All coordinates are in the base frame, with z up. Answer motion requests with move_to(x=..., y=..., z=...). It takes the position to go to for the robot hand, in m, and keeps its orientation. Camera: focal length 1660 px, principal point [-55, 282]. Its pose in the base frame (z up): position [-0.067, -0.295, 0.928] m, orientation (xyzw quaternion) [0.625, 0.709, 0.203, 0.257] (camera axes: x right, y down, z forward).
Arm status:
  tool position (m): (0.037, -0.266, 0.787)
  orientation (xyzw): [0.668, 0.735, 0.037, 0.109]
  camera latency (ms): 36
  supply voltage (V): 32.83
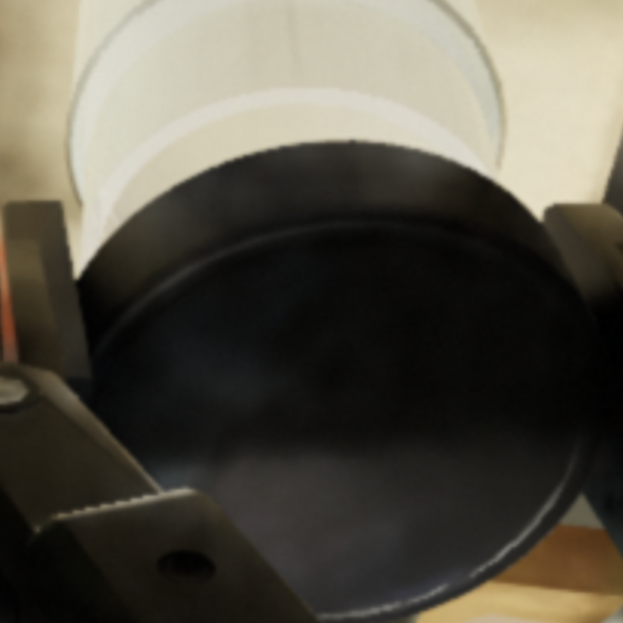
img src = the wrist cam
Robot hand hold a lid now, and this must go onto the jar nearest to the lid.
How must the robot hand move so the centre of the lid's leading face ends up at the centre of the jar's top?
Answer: move_to(x=0.028, y=-0.269, z=0.784)
